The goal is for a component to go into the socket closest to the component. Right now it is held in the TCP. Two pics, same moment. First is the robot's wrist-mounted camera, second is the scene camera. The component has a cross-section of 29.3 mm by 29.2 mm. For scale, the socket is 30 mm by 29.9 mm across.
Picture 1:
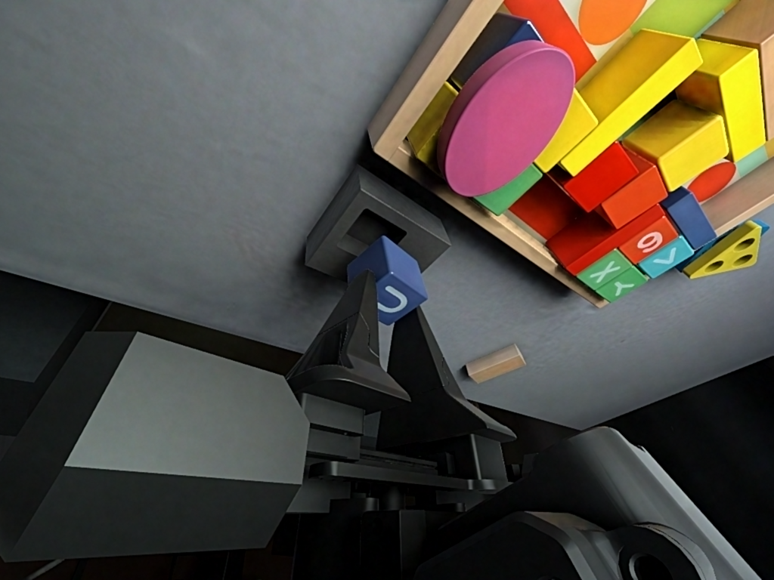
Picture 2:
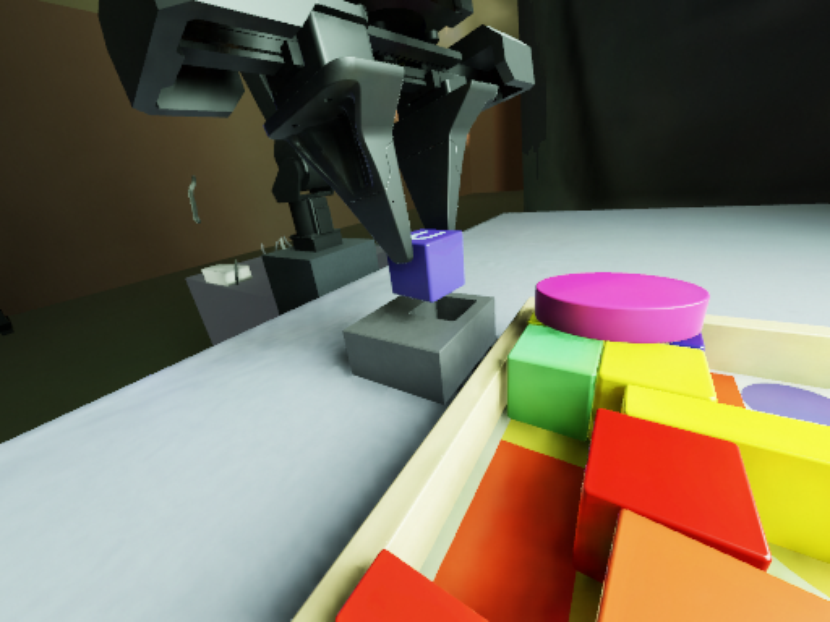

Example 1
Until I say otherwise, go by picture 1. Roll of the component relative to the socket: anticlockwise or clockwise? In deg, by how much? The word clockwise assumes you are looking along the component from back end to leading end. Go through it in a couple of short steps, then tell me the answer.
Across its leading end, its midline runs from (364, 278) to (401, 248)
Matched to the socket, that would run from (367, 279) to (398, 246)
So it's rolled about 9° clockwise
=> 9° clockwise

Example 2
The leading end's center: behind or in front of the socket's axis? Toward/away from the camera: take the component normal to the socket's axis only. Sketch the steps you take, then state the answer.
Picture 1: leading end at (382, 263), socket at (372, 239)
Picture 2: leading end at (428, 289), socket at (443, 306)
Let g be the gap along the axis, d the offset away from picture 1's camera, and s the offset to the right in picture 1
s ≈ 3.4 mm
In picture 1 it looks 14.3 mm out along the axis: 0.6 g + 0.8 d - 0.01 s = 14.3
In picture 2 it looks 10.1 mm out along the axis: 0.92 g - 0.09 d - 0.38 s = 10.1
Solving: g = 13.2 mm, d = 8.0 mm
=> behind
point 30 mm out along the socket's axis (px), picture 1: (377, 274)
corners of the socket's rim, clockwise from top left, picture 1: (365, 207), (408, 232), (377, 266), (335, 245)
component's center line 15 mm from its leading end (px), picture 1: (385, 282)
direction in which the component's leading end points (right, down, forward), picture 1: [-0.14, -0.71, 0.69]
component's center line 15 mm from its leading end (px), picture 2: (426, 262)
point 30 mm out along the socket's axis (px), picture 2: (438, 255)
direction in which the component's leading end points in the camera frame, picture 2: [0.11, 0.91, 0.40]
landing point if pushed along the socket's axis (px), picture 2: (431, 311)
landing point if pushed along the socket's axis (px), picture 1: (379, 249)
